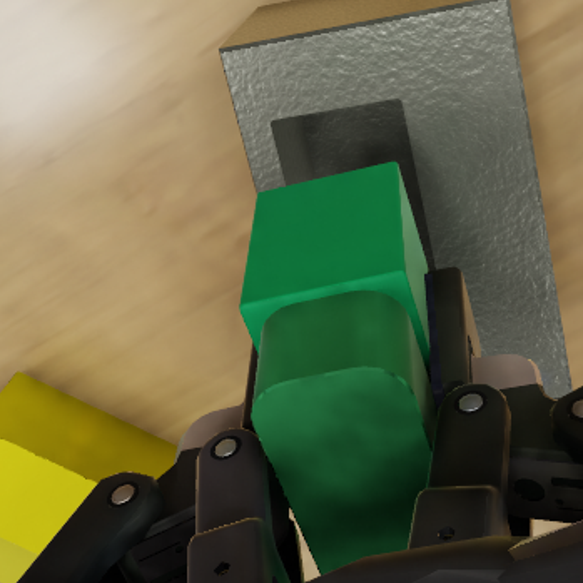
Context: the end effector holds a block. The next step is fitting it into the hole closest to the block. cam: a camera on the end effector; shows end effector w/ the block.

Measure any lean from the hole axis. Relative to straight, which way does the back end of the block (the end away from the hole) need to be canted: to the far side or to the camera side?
Camera side
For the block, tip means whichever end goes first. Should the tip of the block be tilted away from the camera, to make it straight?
Yes
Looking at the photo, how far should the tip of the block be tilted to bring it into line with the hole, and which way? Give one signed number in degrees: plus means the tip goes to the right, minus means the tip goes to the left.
8°
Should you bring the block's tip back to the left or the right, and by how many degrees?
The right, 8°
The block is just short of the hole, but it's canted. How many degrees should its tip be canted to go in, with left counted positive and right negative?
-8°
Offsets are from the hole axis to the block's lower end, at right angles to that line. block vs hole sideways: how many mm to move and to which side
3 mm, left
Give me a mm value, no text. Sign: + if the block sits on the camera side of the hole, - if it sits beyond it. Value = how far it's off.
-3
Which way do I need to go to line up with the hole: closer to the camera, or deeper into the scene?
Closer to the camera.
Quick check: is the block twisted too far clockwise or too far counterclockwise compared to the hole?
counterclockwise
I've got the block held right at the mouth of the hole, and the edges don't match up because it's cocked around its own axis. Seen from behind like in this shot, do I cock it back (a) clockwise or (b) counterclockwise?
a
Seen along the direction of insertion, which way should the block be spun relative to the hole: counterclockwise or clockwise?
It should be spun clockwise.
